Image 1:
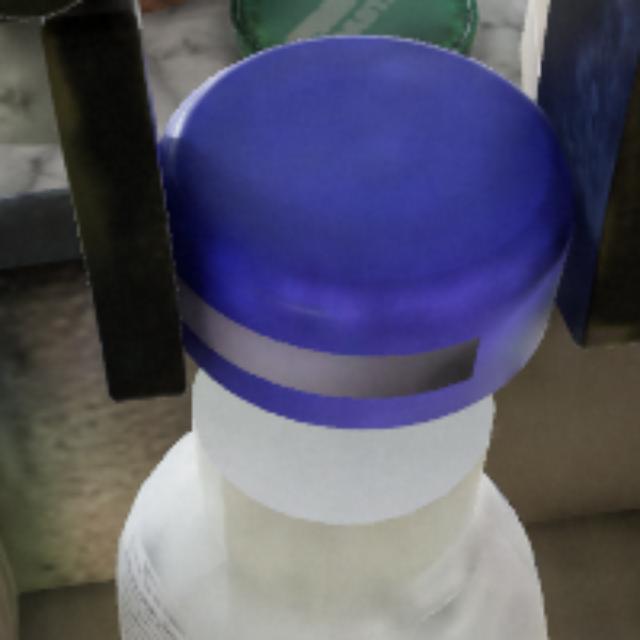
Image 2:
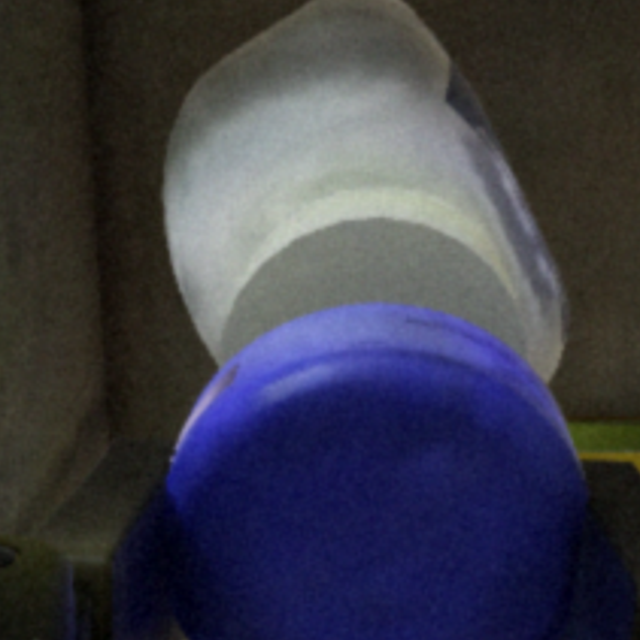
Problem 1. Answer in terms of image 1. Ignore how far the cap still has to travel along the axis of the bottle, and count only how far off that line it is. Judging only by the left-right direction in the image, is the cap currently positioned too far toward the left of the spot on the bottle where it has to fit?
No
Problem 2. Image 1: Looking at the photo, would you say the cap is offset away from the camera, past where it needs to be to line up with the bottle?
No
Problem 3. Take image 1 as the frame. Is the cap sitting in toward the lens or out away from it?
in
